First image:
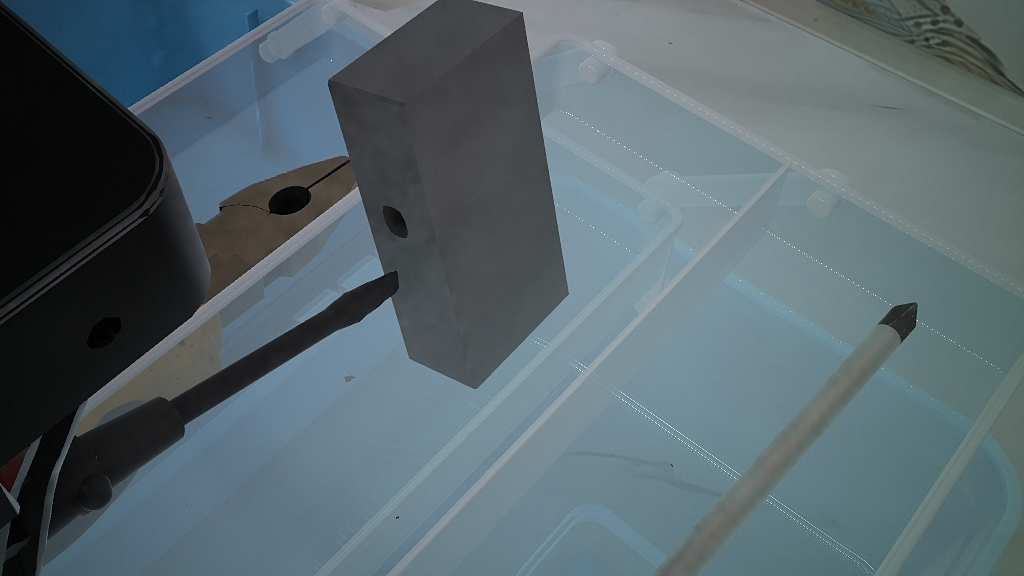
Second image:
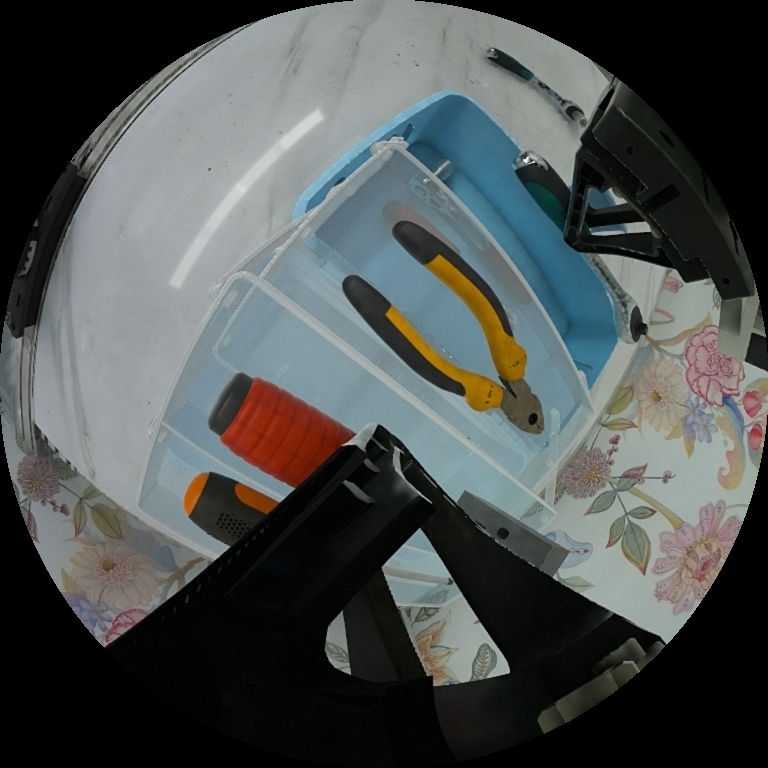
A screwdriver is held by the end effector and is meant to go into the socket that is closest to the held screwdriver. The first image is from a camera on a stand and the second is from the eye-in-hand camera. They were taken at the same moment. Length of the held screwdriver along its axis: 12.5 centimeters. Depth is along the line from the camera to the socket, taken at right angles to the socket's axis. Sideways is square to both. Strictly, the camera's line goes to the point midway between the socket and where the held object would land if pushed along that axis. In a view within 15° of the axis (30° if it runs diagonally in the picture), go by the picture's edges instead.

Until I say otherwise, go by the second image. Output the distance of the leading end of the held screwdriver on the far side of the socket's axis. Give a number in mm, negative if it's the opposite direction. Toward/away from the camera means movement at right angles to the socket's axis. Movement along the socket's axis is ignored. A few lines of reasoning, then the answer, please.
The second image: leading end at (483, 526), socket at (502, 533)
The first image: leading end at (397, 280), socket at (395, 222)
Let g be the gap along the axis, d the offset away from the second image's camera, and s the offset downward in the second image
s ≈ -0.2 mm
In the second image it looks 10.5 mm out along the axis: 0.49 g + 0.87 d = 10.5
In the first image it looks 6.5 mm out along the axis: 0.86 g + 0.25 d - 0.44 s = 6.5
Solving: g = 4.7 mm, d = 9.4 mm
So: 9.4

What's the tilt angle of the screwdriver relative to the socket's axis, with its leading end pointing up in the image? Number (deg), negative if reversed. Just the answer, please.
0

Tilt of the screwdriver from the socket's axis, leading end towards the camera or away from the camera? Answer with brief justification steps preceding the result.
Leading end at (483, 526)
50 mm back along its center line: (431, 507)
If it were straight, that would be at (414, 499)
The difference has a component of 17.1 px towards the camera
At about 1.83 px/mm, that's 17.1 / 1.83 = 9.3 mm
Its back end leans asin(9.3 / 50) = 11° that way, so its leading end points away from the camera
So: away

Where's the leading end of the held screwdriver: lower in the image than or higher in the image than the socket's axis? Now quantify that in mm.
higher, 0.2 mm

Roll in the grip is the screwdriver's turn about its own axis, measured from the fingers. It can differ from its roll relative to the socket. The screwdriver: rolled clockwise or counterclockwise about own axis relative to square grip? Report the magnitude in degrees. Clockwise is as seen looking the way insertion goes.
counterclockwise, 18 degrees
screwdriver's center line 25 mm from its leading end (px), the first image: (289, 344)
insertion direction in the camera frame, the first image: [0.60, -0.59, 0.53]
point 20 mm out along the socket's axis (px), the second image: (482, 526)
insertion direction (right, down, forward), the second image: [0.75, 0.54, 0.38]
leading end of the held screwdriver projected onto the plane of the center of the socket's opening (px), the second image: (488, 528)
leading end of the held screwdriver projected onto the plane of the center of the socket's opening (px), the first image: (414, 264)
